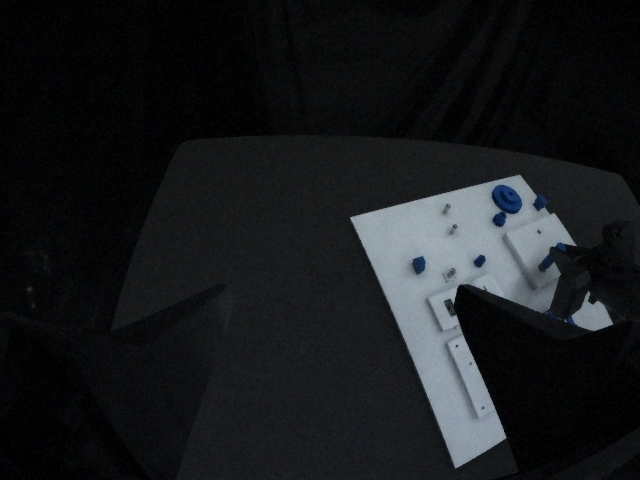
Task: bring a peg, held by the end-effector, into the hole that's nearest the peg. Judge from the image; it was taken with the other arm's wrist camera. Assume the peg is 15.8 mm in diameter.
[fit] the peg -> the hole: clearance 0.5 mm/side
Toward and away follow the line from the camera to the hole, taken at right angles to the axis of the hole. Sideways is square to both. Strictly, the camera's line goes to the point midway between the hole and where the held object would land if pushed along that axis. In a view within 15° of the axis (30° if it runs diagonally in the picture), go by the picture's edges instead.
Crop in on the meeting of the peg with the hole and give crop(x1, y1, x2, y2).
crop(510, 220, 610, 320)
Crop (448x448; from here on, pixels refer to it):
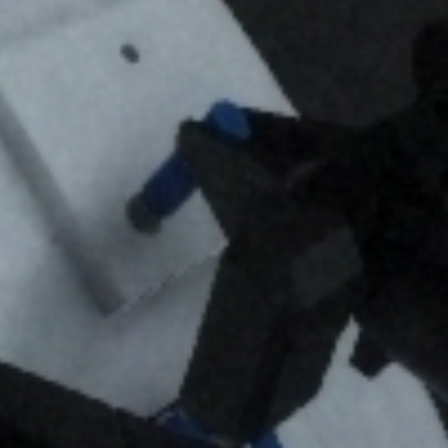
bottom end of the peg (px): (157, 200)
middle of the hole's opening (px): (144, 214)
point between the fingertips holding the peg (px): (193, 127)
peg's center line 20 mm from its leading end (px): (187, 168)
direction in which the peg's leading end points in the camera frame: [0.02, 0.59, 0.81]
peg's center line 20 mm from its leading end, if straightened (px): (189, 172)
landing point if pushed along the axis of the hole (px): (139, 216)

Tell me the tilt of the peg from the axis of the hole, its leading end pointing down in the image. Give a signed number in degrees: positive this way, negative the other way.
4

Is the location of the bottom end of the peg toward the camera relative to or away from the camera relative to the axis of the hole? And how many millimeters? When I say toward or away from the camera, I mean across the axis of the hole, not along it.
Can't tell exactly from this view: probably between 10.0 mm toward and 1.0 mm away. I'd look again from closer, or from another side.
